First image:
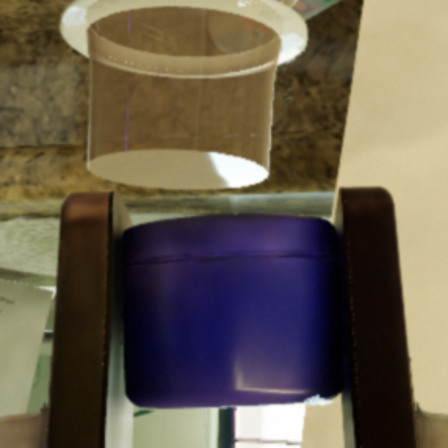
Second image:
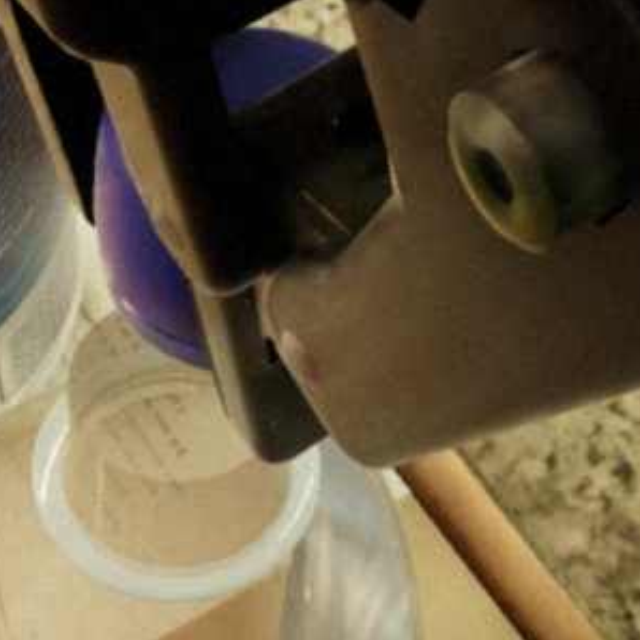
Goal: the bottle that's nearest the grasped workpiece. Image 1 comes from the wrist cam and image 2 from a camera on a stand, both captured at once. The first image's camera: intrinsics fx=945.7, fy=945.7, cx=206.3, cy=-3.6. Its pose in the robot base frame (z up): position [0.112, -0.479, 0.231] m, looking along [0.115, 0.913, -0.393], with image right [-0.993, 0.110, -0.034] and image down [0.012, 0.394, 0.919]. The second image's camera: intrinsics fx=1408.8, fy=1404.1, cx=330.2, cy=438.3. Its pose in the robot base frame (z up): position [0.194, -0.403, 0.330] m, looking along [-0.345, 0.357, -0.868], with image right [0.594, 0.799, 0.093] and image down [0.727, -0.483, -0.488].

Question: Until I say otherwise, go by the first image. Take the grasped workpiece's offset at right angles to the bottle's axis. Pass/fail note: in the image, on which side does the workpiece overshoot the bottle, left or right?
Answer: Right
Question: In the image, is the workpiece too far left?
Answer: No
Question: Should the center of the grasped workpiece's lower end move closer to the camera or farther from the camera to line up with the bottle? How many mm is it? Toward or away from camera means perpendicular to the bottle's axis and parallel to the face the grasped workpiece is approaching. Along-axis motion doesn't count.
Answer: 11.3 mm closer
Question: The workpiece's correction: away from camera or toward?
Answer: Toward the camera.
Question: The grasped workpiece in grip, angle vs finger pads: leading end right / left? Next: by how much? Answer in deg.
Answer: 2 deg left
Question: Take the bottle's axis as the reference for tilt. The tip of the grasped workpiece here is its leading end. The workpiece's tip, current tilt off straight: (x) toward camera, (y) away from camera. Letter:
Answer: x
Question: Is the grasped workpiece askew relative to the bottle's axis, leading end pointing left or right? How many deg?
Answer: 4 deg left
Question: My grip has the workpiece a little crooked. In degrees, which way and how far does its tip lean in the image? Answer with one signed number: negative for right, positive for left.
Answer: 4°
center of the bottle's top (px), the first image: (177, 172)
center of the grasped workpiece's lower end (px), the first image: (227, 229)
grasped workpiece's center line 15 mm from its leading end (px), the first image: (232, 346)
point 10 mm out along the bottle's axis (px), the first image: (173, 252)
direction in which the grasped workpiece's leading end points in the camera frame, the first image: [-0.04, -0.93, 0.36]
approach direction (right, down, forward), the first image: [0.03, -0.92, 0.39]
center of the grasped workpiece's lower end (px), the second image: (245, 268)
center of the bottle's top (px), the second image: (178, 383)
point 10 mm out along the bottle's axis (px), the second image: (178, 331)
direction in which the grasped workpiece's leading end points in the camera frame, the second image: [-0.08, 0.55, 0.83]
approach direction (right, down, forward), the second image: [-0.09, 0.49, 0.87]
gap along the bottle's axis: 5.1 mm
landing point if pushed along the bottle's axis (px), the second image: (243, 296)
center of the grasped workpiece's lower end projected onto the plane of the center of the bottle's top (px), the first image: (228, 192)
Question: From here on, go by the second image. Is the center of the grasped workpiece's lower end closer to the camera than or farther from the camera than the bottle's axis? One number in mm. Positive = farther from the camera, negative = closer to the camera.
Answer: 11.5
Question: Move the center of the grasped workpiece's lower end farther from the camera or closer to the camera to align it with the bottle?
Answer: closer
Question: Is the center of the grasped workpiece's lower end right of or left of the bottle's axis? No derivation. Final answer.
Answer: right
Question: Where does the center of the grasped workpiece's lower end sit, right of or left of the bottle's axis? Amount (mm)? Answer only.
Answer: 6.6 mm right
